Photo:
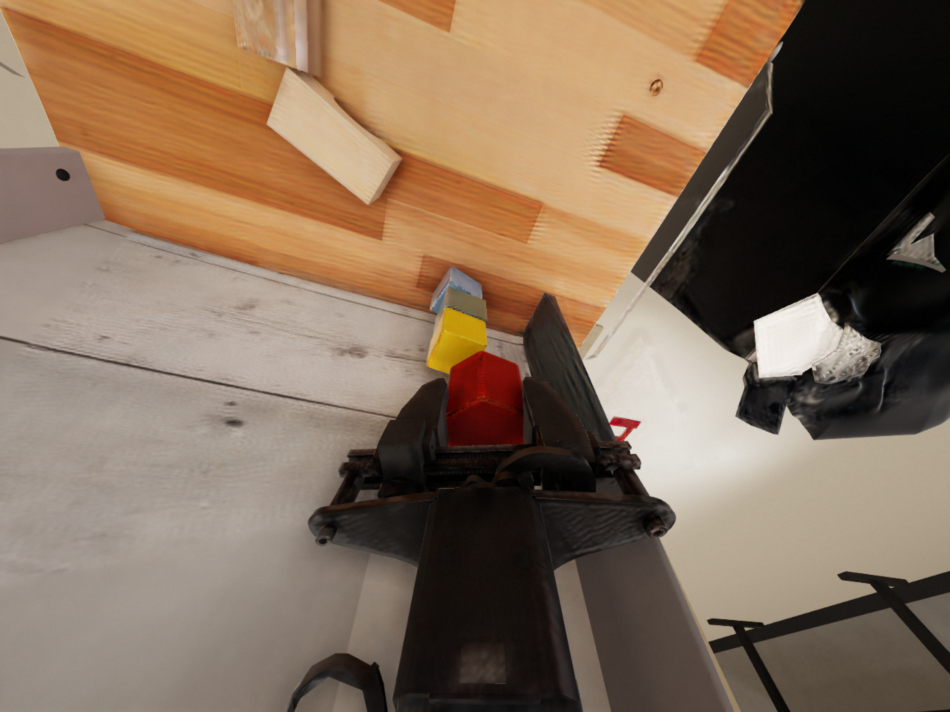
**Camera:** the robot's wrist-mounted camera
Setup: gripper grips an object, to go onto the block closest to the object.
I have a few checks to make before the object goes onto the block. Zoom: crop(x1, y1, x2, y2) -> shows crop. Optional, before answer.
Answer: crop(410, 320, 590, 500)
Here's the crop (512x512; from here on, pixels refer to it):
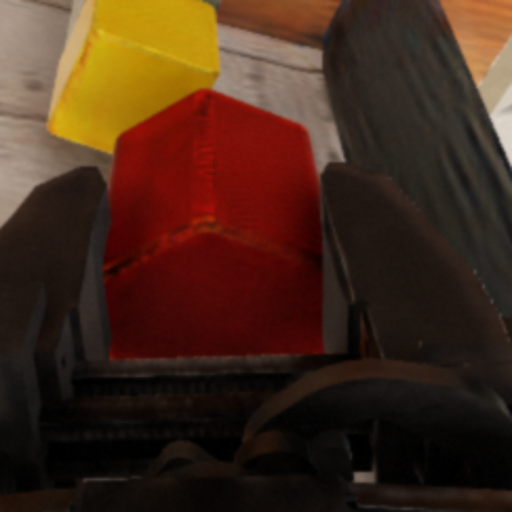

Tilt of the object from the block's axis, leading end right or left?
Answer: Right

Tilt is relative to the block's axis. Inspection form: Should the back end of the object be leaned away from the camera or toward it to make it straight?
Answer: The back end should be leaned 6° away from the camera.

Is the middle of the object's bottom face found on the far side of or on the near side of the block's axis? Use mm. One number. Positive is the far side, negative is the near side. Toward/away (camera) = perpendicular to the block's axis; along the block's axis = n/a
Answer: 4.7

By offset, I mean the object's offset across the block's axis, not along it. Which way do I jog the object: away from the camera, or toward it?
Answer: toward
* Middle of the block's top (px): [130, 106]
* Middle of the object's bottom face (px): [214, 177]
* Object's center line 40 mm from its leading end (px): [218, 324]
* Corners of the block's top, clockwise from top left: [90, 30], [219, 75], [165, 172], [46, 134]
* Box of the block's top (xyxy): [46, 30, 219, 172]
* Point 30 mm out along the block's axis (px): [124, 204]
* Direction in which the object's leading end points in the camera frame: [0.02, -0.51, 0.86]
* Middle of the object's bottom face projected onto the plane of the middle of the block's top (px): [211, 123]
